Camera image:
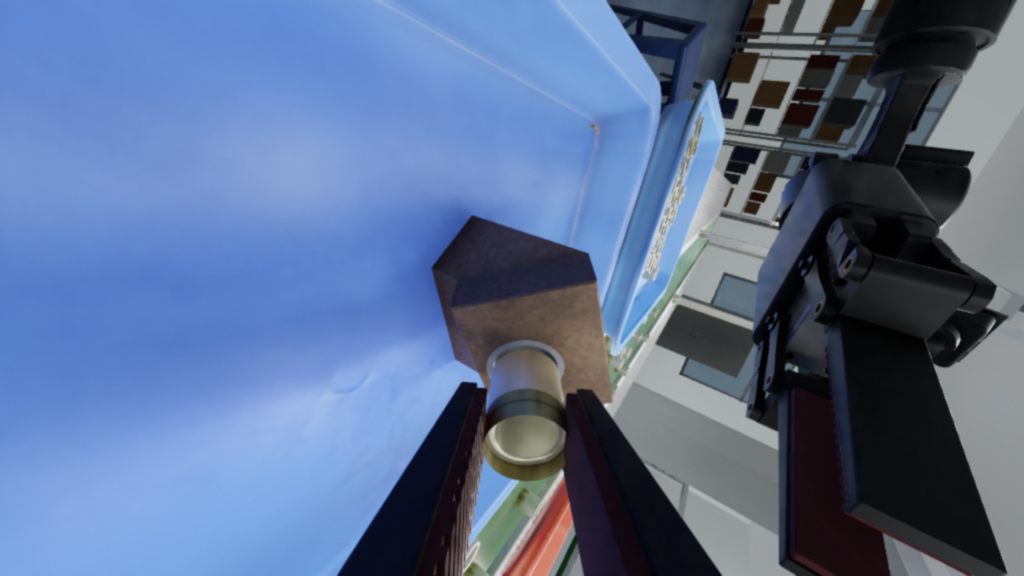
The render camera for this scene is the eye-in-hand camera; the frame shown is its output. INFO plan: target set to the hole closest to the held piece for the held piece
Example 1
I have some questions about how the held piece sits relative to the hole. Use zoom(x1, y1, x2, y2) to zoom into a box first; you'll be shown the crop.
zoom(400, 280, 620, 500)
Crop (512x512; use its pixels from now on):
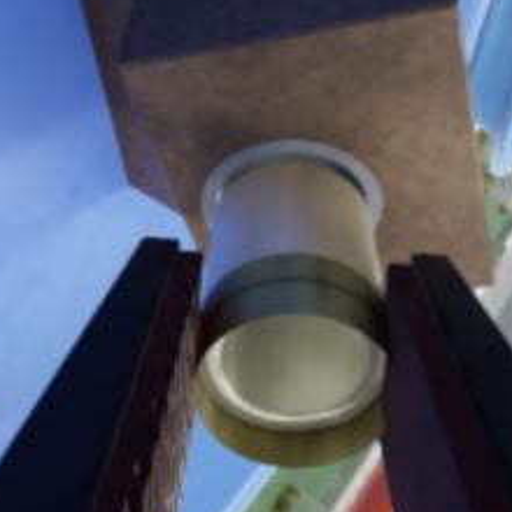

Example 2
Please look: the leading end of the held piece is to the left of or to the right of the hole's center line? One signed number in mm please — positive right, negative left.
0.0

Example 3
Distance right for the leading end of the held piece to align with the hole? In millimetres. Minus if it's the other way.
0.0

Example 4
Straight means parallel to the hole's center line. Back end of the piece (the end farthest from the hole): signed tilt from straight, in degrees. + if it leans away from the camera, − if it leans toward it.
-12°

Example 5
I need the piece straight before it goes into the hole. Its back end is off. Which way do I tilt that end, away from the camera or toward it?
Away from the camera.

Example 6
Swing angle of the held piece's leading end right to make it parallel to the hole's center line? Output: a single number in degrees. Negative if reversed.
0

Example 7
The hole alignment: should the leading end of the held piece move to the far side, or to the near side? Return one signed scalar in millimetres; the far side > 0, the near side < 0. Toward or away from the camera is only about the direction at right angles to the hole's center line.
5.8

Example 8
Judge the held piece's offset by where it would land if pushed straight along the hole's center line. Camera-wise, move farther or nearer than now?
Farther

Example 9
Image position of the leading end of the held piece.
(291, 229)

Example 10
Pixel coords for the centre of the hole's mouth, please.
(291, 207)

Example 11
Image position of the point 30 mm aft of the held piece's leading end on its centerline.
(295, 394)

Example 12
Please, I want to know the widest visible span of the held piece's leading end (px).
159 px

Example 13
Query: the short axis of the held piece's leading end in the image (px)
131 px

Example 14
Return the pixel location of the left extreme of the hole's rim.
(216, 207)

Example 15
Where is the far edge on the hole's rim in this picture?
(292, 257)

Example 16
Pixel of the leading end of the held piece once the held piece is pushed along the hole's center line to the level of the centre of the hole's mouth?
(291, 181)

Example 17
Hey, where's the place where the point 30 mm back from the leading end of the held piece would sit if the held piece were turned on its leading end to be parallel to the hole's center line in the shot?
(293, 431)

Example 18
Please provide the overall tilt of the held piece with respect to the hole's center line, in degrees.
12°
